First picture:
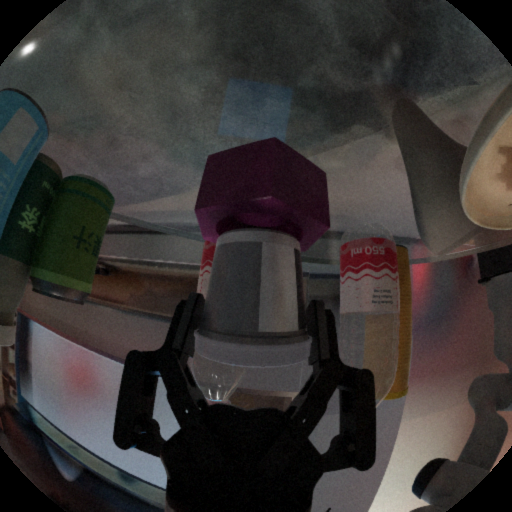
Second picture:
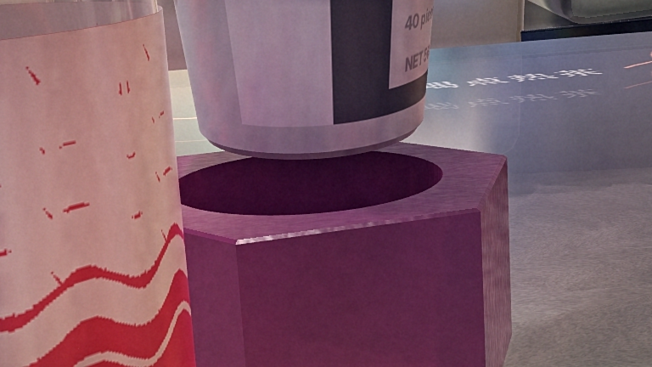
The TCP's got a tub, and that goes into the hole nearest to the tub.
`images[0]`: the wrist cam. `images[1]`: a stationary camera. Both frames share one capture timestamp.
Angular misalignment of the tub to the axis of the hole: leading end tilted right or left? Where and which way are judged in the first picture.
Left
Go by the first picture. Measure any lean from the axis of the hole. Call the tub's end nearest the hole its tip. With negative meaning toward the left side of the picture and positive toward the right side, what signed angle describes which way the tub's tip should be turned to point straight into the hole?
+2°
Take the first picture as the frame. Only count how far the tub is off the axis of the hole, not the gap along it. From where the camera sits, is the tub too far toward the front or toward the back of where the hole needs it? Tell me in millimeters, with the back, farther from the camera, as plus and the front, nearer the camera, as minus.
-11.6 mm
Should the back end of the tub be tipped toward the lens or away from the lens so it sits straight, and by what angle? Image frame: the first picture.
Toward the lens, 5°
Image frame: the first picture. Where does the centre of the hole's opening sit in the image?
(259, 234)
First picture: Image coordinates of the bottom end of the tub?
(258, 241)
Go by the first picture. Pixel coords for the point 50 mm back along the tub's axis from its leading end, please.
(254, 321)
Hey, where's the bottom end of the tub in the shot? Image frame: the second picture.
(311, 126)
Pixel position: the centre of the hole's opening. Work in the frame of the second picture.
(305, 179)
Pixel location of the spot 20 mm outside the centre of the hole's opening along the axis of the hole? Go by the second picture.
(299, 90)
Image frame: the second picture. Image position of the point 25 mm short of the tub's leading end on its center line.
(305, 19)
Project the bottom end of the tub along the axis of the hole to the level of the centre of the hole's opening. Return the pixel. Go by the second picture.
(314, 167)
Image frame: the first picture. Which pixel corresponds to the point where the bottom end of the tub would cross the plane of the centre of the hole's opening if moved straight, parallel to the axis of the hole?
(259, 227)
